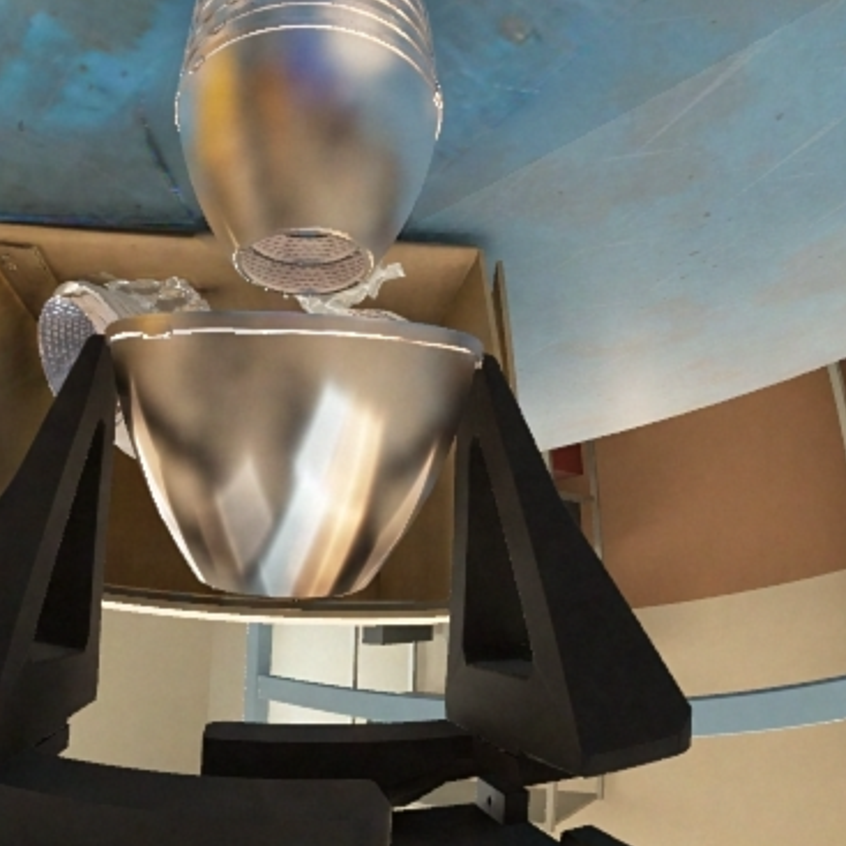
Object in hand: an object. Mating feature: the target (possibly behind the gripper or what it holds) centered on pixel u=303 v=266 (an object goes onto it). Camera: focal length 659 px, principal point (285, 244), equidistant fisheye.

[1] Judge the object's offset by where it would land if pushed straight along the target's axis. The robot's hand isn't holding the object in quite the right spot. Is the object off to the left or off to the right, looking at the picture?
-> It's off to the left.
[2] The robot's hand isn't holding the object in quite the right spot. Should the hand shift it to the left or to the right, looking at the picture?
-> It should shift it to the right.
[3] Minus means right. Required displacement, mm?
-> -1.5 mm
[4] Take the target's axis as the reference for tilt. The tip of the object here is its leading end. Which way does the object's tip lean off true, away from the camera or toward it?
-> Toward
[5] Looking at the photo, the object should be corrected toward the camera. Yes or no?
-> No
